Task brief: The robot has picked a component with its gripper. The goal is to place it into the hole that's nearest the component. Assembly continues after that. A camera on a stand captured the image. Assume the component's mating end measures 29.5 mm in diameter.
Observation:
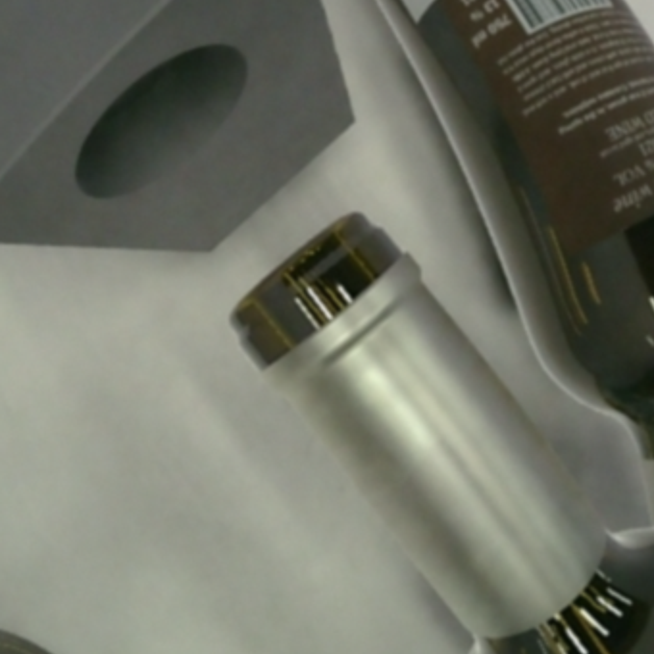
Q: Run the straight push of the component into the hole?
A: Not yet. Move the component 1.2 mm to the left and 12.1 mm nearer to the camera. Then push it straight in.

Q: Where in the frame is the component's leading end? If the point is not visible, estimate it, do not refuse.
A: (291, 263)

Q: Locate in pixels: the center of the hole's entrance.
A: (165, 126)

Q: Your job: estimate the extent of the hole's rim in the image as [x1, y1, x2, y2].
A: [75, 44, 247, 198]

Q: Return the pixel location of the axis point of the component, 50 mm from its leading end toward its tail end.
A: (480, 502)

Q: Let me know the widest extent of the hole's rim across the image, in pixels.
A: 212 px

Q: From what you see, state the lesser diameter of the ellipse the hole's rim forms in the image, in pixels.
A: 93 px

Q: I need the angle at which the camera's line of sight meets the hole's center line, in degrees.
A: 64°

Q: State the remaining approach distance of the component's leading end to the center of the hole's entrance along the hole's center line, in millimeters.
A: 25.3 mm
